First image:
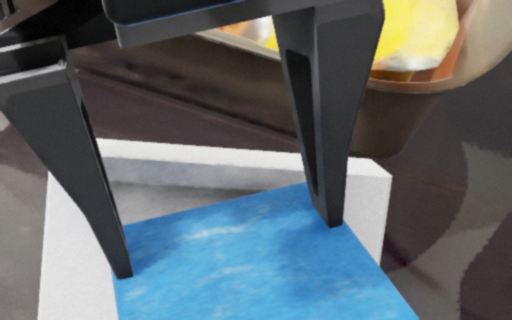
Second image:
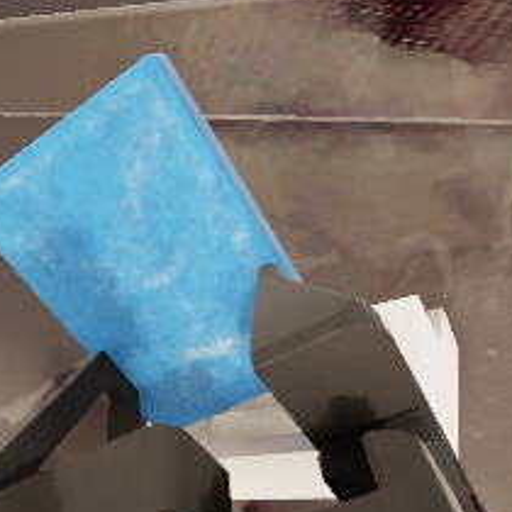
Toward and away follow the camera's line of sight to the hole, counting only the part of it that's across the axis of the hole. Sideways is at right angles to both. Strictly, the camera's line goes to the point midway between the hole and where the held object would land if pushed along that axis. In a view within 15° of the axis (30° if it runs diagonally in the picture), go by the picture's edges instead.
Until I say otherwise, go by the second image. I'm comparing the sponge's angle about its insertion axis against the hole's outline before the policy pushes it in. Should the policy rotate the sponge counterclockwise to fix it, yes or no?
No.
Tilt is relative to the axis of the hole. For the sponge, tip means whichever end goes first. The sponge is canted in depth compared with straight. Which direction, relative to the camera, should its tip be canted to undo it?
Away from the camera
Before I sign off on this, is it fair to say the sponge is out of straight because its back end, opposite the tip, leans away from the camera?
Yes
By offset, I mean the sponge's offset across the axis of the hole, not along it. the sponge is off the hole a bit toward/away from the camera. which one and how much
toward, 2.3 mm
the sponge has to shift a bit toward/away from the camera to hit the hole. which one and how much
away, 2.3 mm
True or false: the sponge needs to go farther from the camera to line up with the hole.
True
